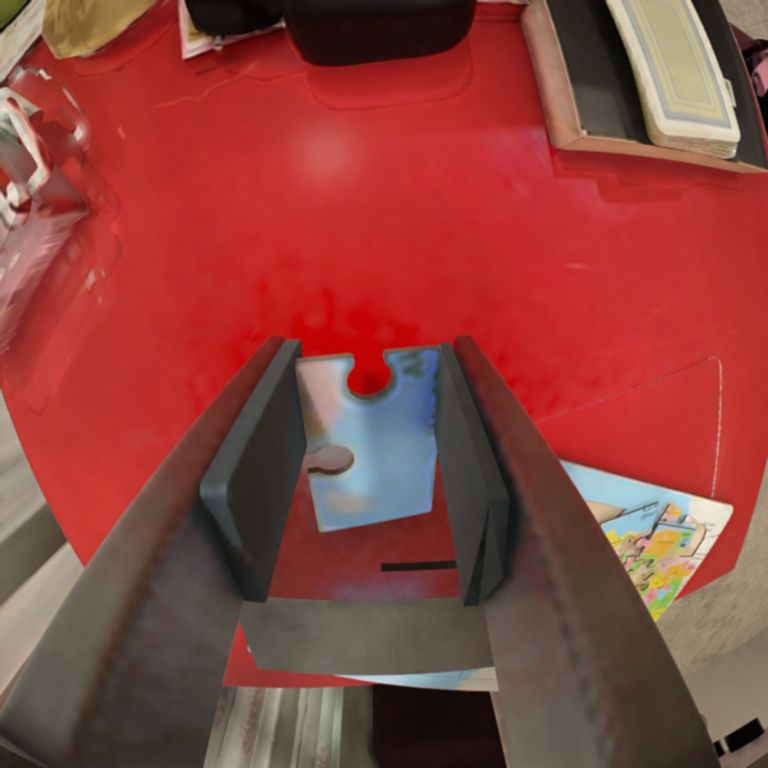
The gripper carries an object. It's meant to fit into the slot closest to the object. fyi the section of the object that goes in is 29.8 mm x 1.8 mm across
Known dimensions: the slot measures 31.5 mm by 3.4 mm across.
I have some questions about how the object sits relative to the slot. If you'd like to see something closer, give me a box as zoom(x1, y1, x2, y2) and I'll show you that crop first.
zoom(210, 270, 640, 700)
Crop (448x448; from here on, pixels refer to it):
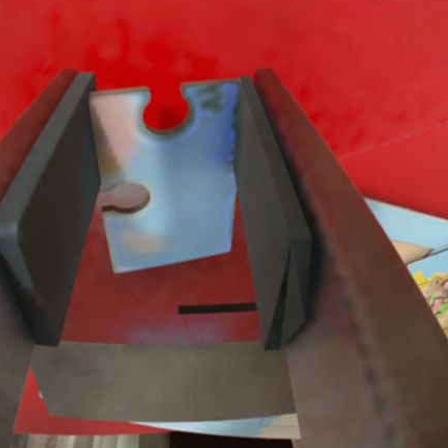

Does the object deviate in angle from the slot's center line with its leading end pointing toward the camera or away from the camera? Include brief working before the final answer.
If it were straight, the object would be seen about 53° from end-on
It's seen about 36° from end-on
Its tail end leans 53 - 36 = 17° toward the camera, so its leading end points away from the camera
Answer: away

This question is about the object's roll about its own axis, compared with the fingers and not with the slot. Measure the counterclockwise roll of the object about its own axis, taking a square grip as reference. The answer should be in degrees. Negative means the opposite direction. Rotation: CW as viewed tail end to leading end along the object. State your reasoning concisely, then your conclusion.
Across its leading end, its midline runs from [113, 270] to [226, 252]
Square in the fingers, that would run from [113, 260] to [229, 262]
So it's rolled about 13° counterclockwise
Answer: 13

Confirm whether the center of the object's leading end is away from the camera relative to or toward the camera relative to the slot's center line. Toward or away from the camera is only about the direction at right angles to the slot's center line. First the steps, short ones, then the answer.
Leading end at [171, 262], slot at [238, 307]
Gap along the axis ≈ 13.2 mm
Pushed straight in, it lands at [172, 300]
Its miss has a component of 5.6 px away from the camera
Scale that way ≈ 2.48 px/mm
Offset = 5.6 / 2.48 = 2.3 mm
Answer: away

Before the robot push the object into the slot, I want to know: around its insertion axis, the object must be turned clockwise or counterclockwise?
Clockwise

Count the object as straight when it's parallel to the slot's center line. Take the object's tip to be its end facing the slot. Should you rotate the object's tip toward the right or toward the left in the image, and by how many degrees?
Toward the right, 2°

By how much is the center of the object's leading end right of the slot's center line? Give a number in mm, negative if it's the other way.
-17.5

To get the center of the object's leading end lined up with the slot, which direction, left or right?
right
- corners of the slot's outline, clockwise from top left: [178, 305], [294, 298], [297, 307], [178, 314]
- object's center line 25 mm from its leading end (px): [170, 191]
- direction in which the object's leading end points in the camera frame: [-0.01, 0.83, 0.55]
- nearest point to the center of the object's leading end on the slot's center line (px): [241, 269]
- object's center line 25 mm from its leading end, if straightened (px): [168, 172]
